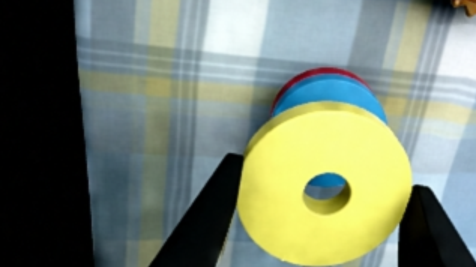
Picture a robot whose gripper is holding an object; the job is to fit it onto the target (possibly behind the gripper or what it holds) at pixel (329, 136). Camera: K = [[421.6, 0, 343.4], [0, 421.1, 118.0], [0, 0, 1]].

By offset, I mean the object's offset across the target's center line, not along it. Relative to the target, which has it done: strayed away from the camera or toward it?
toward

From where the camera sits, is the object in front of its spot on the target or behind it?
in front

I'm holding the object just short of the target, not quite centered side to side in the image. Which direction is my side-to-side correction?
Rightward.

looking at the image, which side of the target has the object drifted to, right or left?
left
